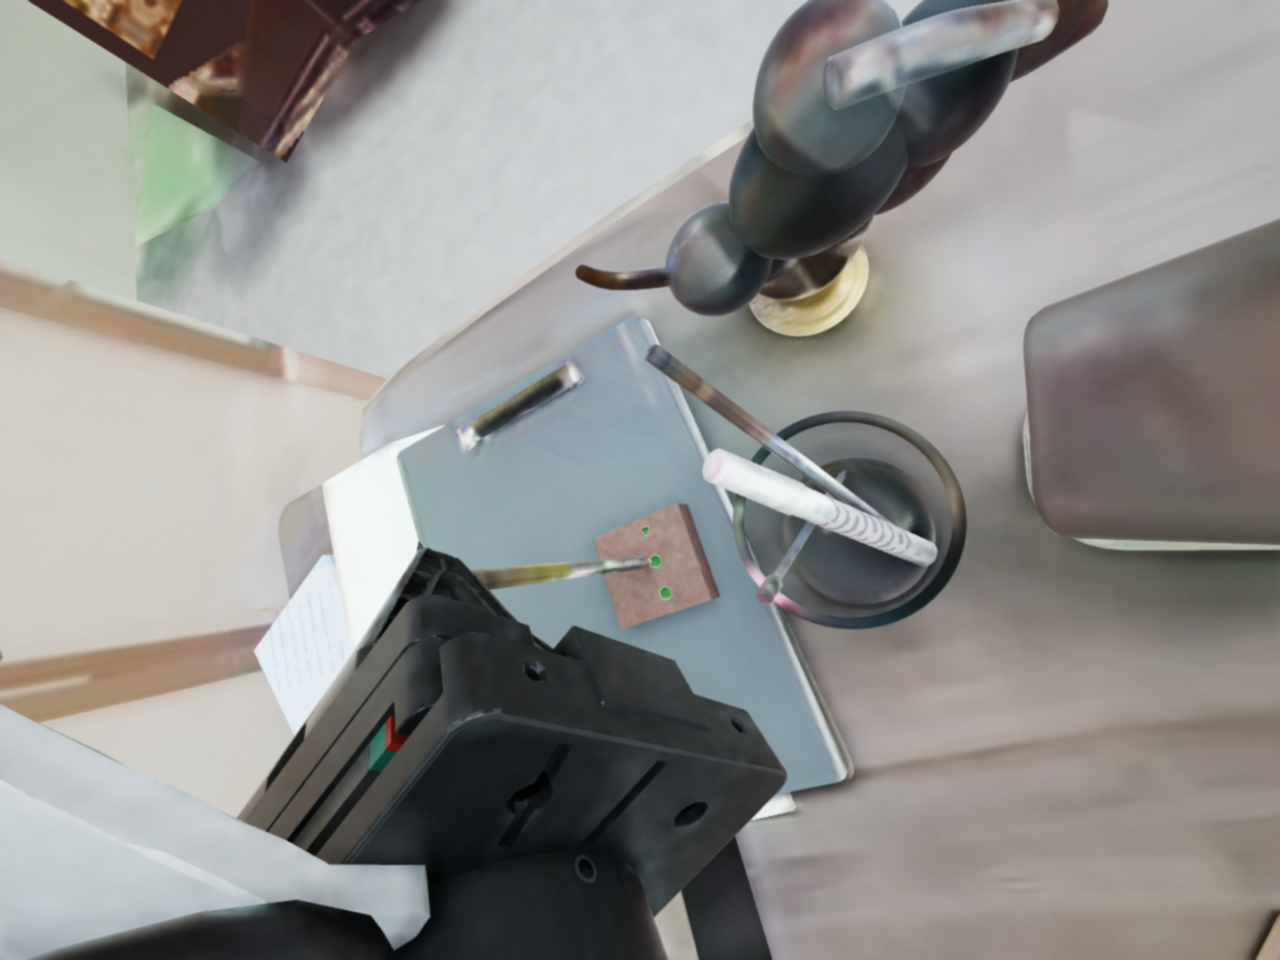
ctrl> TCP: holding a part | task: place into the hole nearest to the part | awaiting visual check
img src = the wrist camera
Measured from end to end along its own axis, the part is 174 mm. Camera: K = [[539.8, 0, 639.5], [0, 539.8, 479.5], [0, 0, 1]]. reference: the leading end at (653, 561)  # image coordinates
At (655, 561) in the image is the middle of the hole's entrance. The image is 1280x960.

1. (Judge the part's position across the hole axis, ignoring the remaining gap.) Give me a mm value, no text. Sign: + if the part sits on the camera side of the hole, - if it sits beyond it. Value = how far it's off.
1.8
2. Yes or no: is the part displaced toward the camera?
Yes
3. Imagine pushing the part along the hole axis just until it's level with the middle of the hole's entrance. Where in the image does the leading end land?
(657, 560)
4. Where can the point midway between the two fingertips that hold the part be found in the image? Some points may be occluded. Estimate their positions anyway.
(430, 573)
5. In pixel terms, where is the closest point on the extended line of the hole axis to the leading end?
(650, 562)
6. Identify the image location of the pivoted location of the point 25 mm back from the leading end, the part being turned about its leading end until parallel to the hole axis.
(635, 563)
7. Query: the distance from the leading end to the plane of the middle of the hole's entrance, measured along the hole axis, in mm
7.8
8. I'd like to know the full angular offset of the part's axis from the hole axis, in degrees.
0
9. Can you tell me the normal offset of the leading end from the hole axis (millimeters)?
1.8
